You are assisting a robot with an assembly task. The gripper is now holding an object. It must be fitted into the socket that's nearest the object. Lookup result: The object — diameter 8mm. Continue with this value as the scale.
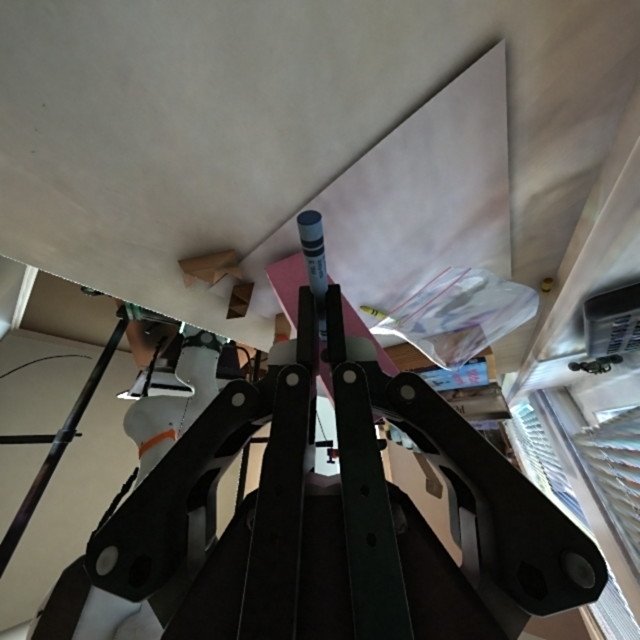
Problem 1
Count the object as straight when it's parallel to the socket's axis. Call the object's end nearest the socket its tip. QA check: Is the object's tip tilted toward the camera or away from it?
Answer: The tip is tilted 3° toward the camera.
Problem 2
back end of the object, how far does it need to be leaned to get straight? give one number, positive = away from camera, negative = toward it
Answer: -3°
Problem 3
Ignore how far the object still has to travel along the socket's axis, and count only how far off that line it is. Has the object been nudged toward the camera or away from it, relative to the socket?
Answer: Away from it
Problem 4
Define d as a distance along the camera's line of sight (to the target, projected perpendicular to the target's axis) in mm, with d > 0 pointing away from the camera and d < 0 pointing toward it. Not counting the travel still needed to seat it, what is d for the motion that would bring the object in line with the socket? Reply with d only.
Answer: -7.2
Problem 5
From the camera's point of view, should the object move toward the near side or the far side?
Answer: Toward the near side.
